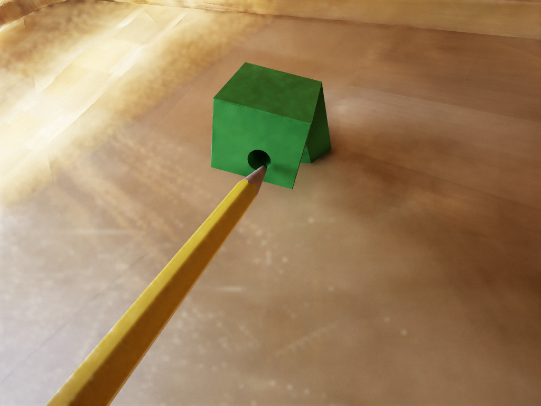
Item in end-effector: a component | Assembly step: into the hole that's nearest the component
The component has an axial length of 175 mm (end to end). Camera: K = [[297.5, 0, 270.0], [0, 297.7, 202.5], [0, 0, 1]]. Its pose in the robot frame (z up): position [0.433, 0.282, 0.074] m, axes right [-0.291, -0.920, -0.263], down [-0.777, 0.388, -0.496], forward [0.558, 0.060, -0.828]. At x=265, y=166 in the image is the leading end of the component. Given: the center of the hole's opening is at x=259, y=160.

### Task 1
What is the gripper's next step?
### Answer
Swing the component's back end 9 deg right and 4 deg away from the camera, pivoting on its leading end. Shift the component 2.8 mm left. Then guide it straight in.
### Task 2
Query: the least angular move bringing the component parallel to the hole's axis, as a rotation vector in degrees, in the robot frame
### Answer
[-2, -8, 5]
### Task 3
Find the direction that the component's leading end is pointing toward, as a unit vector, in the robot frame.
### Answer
[0.75, -0.46, -0.46]
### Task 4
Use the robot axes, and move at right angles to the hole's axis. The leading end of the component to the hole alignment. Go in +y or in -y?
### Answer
+y
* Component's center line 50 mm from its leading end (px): x=183, y=272
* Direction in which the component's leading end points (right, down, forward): [0.33, -0.54, 0.78]
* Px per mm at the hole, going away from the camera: 2.4
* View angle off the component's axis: 34 deg
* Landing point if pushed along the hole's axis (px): x=266, y=164
